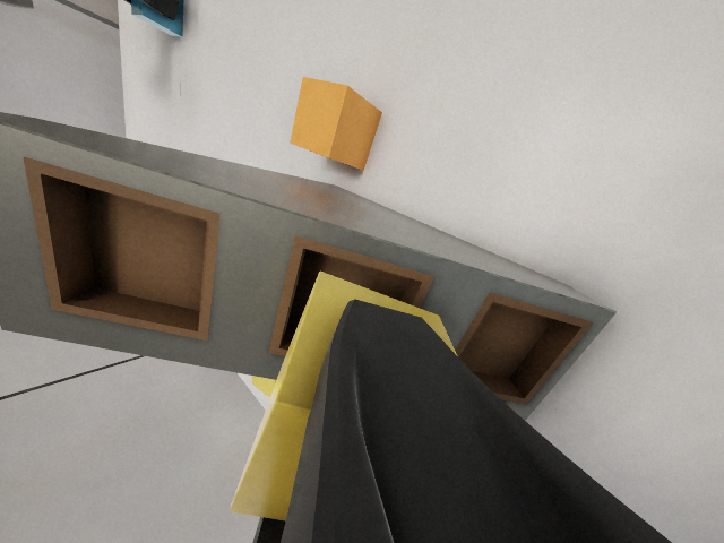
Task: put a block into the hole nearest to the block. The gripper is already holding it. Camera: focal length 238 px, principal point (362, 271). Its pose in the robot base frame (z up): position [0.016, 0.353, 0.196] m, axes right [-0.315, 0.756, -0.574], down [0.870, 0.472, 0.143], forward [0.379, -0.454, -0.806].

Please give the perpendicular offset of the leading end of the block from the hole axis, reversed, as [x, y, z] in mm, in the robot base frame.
[0.5, -2.4, 2.0]

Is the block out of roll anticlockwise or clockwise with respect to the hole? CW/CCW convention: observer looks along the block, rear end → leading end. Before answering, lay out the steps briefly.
Across its leading end, its midline runs from (299, 320) to (409, 356)
Matched to the hole, that would run from (298, 324) to (411, 352)
So it's rolled about 5° clockwise
Answer: Clockwise

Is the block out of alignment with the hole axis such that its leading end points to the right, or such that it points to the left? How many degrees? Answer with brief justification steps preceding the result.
Leading end at (356, 339)
10 mm back along its center line: (356, 362)
If it were straight, that would be at (358, 361)
The difference has a component of 2.0 px to the left
At about 3.32 px/mm, that's 2.0 / 3.32 = 0.6 mm
Its rear end leans asin(0.6 / 10) = 3° that way, so its leading end points to the right
Answer: 3° right

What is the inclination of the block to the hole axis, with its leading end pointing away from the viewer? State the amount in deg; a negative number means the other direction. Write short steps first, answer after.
Leading end at (356, 339)
10 mm back along its center line: (356, 362)
If it were straight, that would be at (358, 361)
The difference has a component of 2.0 px away from the viewer
At about 2.56 px/mm, that's 2.0 / 2.56 = 0.8 mm
Its rear end leans asin(0.8 / 10) = 5° that way, so its leading end points toward the viewer
Answer: -5

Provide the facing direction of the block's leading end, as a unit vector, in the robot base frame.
[-0.07, -0.62, -0.78]

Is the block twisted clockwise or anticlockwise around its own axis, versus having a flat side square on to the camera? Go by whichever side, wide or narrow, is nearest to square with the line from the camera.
Clockwise

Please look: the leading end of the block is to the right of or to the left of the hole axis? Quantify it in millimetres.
3.1 mm right

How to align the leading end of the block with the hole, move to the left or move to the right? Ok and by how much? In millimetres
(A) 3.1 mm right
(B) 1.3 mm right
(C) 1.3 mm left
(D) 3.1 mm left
D

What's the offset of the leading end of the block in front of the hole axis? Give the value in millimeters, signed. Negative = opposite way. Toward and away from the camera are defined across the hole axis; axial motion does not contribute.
-0.5

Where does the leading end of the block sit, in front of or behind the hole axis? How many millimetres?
0.5 mm behind
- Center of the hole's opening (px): (347, 316)
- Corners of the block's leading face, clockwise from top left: (319, 270), (439, 315), (384, 390), (283, 360)
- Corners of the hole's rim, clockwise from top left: (303, 248), (422, 281), (381, 369), (278, 348)
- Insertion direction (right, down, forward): [-0.06, -0.39, 0.92]
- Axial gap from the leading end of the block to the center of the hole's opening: 13.1 mm
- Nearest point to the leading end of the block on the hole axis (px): (347, 338)
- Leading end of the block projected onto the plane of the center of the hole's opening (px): (355, 317)
